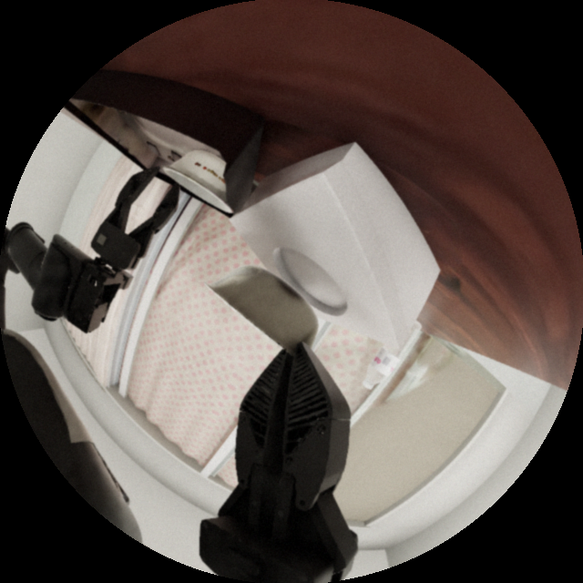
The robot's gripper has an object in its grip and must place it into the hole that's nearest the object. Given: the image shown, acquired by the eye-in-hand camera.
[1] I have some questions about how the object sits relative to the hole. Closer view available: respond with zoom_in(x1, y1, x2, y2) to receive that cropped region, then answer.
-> zoom_in(190, 190, 380, 380)
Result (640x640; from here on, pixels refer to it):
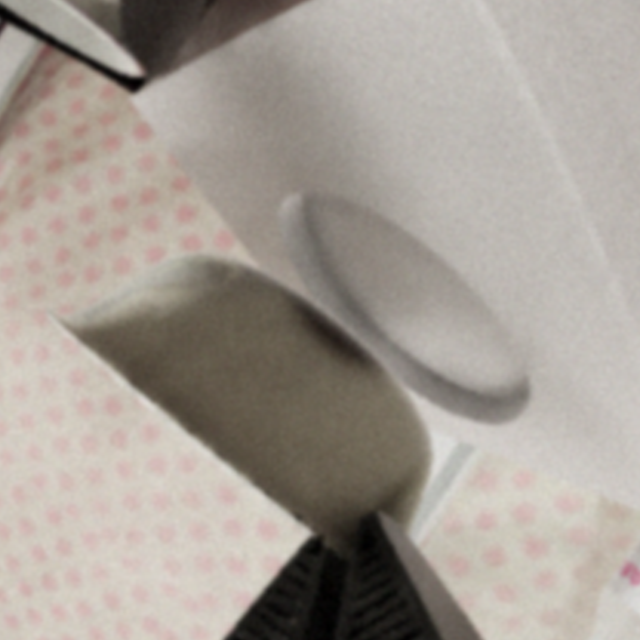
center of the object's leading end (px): x=321, y=339
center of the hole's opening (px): x=396, y=317
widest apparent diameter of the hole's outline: 319 px
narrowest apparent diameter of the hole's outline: 122 px
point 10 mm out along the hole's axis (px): x=373, y=343
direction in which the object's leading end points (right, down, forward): [0.61, -0.75, 0.26]
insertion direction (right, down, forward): [0.65, -0.70, 0.29]
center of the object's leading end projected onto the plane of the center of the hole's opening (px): x=373, y=284
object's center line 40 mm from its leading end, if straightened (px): x=212, y=454

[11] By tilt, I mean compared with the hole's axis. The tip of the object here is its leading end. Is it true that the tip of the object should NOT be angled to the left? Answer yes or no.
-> yes

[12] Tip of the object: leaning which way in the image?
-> Left

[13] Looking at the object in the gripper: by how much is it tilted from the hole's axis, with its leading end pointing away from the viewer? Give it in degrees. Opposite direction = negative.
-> -2

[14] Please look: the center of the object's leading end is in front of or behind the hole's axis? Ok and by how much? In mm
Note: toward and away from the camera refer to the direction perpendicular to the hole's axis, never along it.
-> Hard to tell from this view: somewhere between 15 mm in front and 5 mm in front. A closer look or another angle would help.

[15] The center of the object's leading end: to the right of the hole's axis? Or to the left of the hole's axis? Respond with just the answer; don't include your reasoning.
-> left
